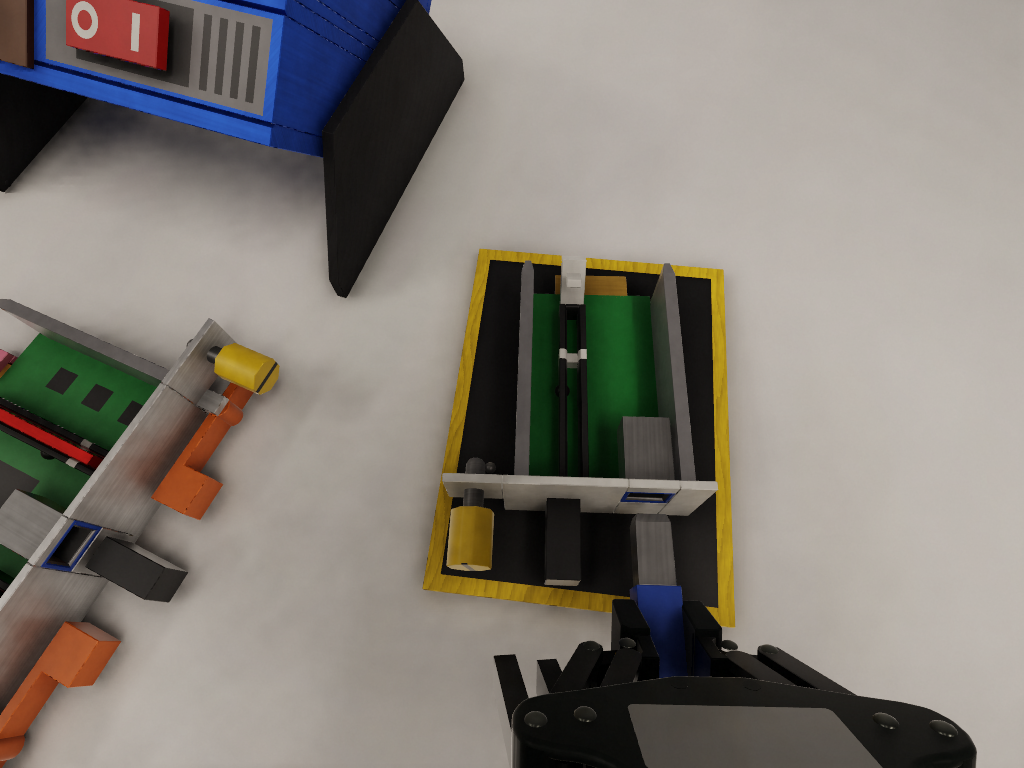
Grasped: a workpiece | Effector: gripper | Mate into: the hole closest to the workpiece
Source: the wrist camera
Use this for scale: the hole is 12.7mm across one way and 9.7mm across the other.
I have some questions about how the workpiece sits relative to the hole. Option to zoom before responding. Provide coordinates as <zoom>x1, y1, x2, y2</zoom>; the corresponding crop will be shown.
<zoom>570, 470, 770, 670</zoom>
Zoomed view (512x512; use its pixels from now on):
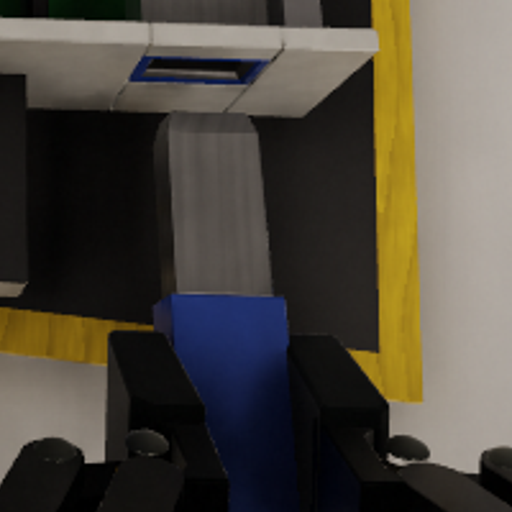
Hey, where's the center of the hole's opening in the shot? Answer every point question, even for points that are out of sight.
[197, 71]
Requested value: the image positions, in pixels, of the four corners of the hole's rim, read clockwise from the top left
[154, 59], [256, 63], [239, 82], [142, 79]
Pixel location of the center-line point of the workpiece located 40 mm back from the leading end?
[228, 448]
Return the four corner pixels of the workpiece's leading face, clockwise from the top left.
[167, 109], [252, 111], [237, 125], [155, 123]
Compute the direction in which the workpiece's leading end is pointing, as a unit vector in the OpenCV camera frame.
[0.03, -0.90, 0.44]
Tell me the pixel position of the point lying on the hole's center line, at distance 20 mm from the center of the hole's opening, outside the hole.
[207, 221]
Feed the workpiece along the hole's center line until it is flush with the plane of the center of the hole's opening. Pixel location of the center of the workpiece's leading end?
[199, 63]
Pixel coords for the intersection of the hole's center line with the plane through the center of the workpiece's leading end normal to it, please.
[201, 124]
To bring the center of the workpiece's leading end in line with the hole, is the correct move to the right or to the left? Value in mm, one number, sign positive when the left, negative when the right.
0.3
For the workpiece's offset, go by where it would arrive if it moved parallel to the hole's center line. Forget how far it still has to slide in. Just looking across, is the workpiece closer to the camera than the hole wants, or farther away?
closer
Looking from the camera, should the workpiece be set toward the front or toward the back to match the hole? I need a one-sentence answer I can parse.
It should be set toward the back.
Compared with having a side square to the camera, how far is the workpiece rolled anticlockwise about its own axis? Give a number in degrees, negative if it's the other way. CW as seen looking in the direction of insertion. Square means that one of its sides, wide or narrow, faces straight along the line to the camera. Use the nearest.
-13.3
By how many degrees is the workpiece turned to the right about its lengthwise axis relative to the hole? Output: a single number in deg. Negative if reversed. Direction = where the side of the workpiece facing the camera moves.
1.3
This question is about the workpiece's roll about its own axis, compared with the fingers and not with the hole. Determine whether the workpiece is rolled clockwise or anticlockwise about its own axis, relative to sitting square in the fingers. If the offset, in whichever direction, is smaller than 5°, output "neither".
neither
